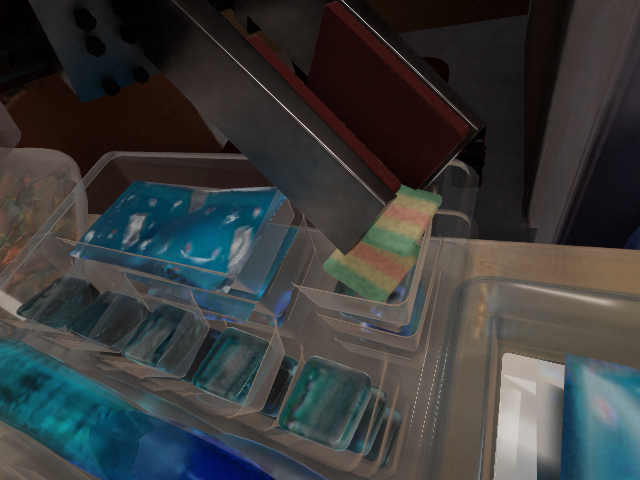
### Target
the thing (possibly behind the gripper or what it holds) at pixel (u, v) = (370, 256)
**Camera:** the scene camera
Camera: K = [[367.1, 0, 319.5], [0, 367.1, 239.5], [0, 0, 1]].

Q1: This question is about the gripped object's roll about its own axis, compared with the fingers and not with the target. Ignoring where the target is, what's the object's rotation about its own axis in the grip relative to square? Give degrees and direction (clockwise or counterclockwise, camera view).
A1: 13° counterclockwise
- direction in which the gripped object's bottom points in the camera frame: [0.13, 0.68, 0.72]

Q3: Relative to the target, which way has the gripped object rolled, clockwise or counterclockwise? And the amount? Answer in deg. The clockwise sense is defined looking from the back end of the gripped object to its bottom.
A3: counterclockwise, 11°

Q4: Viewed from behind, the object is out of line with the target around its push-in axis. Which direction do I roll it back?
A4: Clockwise
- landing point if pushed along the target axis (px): (393, 251)
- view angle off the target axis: 34°
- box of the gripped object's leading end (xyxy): [325, 181, 442, 260]

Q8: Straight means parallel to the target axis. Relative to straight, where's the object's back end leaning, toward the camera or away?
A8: It's leaning away from the camera.

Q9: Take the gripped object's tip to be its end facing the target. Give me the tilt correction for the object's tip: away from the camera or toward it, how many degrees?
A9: Away from the camera, 6°

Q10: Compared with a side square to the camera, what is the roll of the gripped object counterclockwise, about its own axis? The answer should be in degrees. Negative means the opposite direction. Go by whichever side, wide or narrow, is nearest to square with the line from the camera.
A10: -27

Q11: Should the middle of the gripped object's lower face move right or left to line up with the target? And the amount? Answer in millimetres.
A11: left, 7 mm

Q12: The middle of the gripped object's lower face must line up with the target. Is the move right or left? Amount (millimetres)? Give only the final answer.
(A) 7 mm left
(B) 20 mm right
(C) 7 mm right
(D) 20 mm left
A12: A
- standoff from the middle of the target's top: 16 mm
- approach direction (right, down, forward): [0.29, 0.56, 0.78]

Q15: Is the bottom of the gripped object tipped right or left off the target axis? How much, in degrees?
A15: left, 10°

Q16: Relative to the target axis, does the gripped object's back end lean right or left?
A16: right
